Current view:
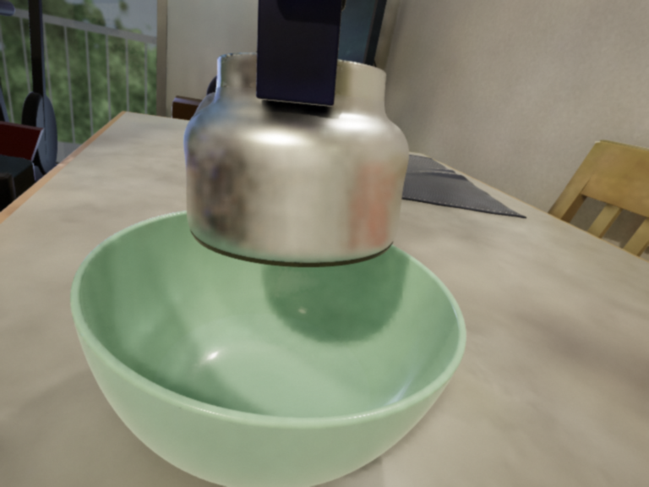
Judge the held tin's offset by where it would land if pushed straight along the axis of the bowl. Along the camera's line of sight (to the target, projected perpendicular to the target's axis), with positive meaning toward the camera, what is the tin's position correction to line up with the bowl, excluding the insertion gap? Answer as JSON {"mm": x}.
{"mm": 1.7}
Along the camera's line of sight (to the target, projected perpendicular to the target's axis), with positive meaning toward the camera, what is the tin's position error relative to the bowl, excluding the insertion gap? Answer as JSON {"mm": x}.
{"mm": -1.7}
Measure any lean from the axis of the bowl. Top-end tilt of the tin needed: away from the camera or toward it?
The top end needs tilting 6° toward the camera.
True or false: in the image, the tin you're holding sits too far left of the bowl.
False
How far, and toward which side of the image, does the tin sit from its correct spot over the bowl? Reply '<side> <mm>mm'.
right 1.0mm
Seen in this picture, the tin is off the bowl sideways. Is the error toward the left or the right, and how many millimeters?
Toward the right, 1.0 mm
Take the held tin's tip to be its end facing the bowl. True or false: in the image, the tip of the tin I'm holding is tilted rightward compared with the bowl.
True
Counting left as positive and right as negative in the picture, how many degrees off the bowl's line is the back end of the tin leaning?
6°
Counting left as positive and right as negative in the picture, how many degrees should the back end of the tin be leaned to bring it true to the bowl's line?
-6°
